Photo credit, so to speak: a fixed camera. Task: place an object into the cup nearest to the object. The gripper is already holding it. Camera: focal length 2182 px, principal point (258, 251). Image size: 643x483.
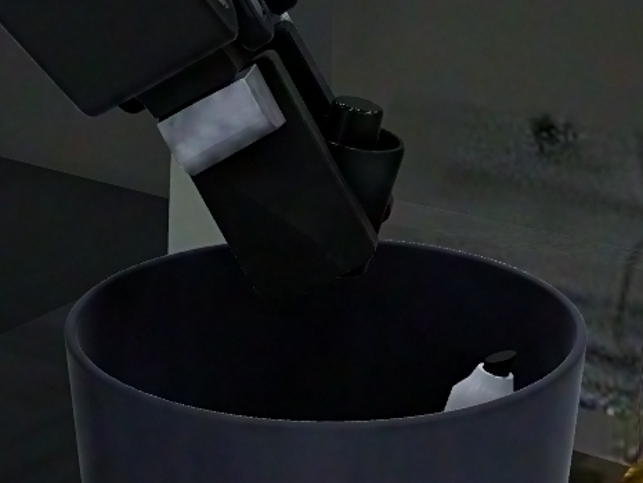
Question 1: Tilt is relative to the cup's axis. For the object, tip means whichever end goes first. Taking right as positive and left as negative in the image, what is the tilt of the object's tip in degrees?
-12.6°
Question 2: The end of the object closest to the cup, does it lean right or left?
It leans left.
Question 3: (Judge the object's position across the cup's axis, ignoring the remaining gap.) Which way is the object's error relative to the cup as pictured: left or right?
Left
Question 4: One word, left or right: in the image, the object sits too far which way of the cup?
left
